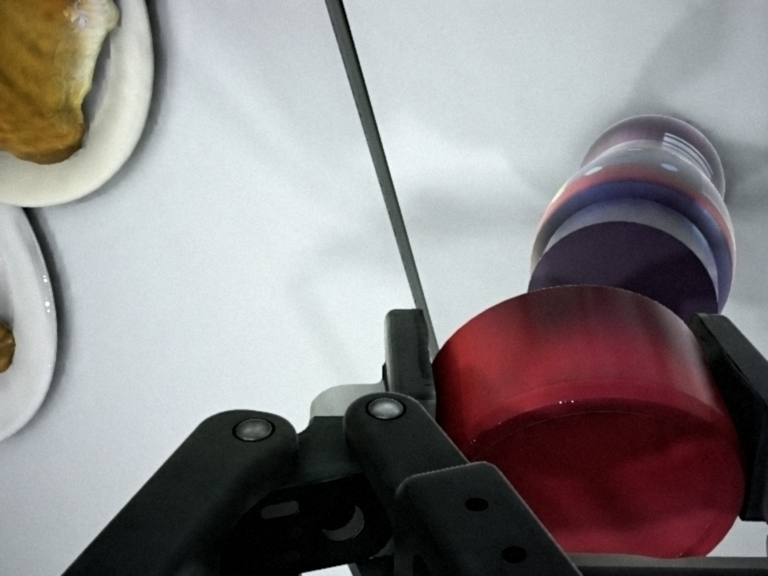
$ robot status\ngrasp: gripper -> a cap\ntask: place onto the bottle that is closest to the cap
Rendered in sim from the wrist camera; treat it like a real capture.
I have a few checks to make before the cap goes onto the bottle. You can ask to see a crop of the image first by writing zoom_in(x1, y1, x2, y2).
zoom_in(338, 140, 768, 570)
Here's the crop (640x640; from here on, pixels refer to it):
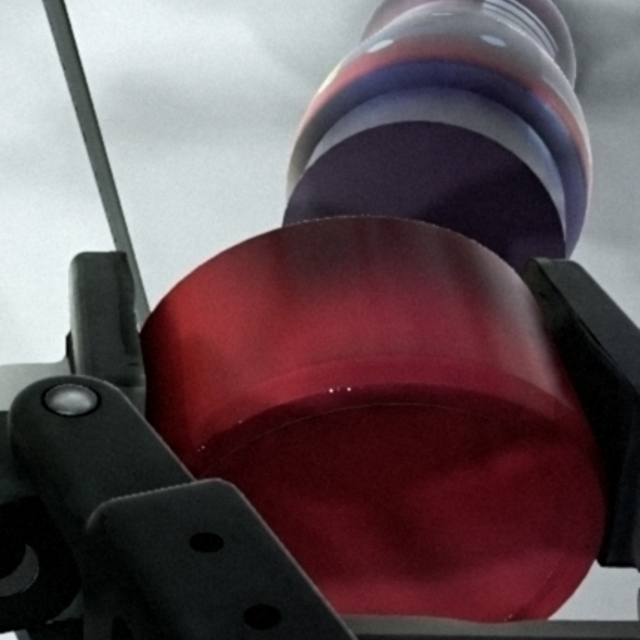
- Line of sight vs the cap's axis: 43 degrees
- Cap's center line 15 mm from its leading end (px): [349, 468]
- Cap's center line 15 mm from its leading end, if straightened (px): [312, 442]
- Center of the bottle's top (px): [417, 252]

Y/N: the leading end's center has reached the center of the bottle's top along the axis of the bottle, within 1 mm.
No
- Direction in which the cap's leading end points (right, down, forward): [0.03, -0.58, 0.82]

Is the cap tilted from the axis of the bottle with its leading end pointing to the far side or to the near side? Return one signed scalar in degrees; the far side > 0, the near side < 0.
-10

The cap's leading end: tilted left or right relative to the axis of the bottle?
Left

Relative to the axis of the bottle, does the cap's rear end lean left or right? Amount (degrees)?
19 degrees right

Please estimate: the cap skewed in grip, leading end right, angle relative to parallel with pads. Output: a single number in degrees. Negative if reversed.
1
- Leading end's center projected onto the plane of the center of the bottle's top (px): [373, 252]

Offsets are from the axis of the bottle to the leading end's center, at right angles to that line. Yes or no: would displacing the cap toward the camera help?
Yes

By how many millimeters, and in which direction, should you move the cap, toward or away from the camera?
1.9 mm toward the camera
